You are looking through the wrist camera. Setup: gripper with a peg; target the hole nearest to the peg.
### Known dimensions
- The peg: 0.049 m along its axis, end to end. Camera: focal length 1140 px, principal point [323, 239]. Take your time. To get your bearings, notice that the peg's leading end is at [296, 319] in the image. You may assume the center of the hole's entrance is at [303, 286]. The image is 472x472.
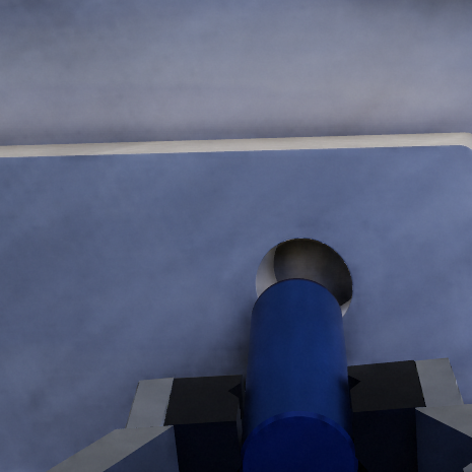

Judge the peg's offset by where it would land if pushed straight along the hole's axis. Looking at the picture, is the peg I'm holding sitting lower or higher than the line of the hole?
lower

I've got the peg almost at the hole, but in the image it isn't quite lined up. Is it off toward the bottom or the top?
bottom

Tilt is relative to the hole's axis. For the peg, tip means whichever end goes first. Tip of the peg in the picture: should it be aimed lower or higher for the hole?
lower

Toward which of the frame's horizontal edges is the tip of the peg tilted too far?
Toward the top edge

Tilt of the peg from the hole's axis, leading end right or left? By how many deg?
12 degrees left

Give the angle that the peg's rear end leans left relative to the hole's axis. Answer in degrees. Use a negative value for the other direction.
-12
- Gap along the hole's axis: 5.5 mm
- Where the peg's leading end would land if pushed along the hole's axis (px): [303, 310]
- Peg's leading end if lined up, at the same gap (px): [297, 295]
